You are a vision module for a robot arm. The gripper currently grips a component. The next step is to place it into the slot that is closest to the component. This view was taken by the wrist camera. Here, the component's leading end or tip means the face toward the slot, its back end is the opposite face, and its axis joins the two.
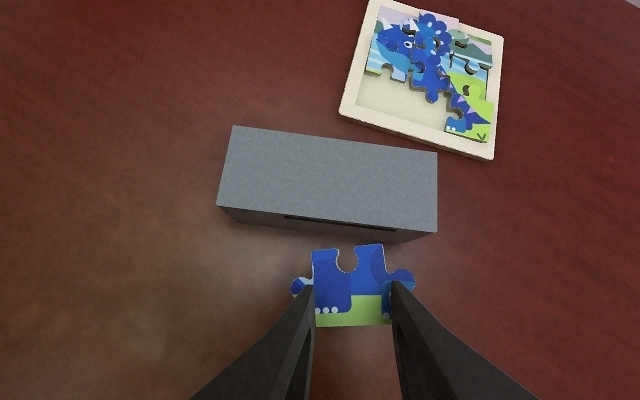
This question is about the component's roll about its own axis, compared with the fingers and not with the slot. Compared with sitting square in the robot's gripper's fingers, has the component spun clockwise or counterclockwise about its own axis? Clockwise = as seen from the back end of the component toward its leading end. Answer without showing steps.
counterclockwise
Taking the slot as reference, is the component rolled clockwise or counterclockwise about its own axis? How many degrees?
21° counterclockwise
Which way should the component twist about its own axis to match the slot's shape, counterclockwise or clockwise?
clockwise
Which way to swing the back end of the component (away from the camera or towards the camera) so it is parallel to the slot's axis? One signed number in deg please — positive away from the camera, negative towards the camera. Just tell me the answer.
0
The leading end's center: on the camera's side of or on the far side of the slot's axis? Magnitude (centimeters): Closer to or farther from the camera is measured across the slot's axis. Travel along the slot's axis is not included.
Hard to tell from this view: somewhere between 1.60 cm to the camera's side and 0.60 cm to the camera's side. I'd look again from closer, or from another side.
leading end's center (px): (346,247)
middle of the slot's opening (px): (340,223)
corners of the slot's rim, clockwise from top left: (283,215), (398,229), (394,231), (284,218)
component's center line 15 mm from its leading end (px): (349,285)
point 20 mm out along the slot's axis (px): (336,267)
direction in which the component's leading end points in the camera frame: [-0.07, -0.95, 0.29]
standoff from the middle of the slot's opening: 1.23 cm
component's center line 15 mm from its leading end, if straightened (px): (342,285)
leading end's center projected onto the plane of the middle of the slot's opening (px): (348,218)
